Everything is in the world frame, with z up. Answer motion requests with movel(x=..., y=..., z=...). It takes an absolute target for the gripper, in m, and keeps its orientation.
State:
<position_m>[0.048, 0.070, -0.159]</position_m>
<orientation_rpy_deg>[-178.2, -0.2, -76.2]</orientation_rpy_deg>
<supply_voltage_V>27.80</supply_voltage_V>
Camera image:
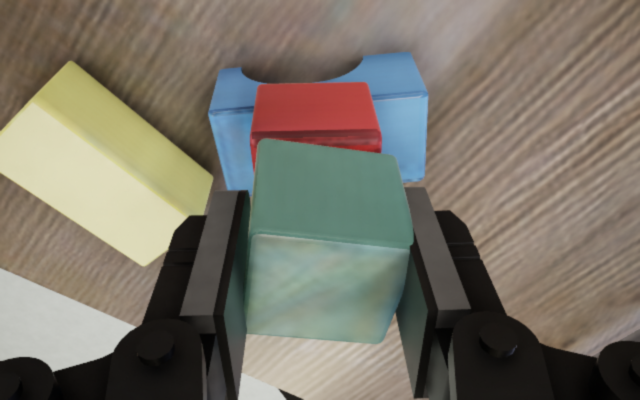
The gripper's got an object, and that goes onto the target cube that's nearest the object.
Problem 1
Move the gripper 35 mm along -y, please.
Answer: movel(x=0.048, y=0.035, z=-0.159)
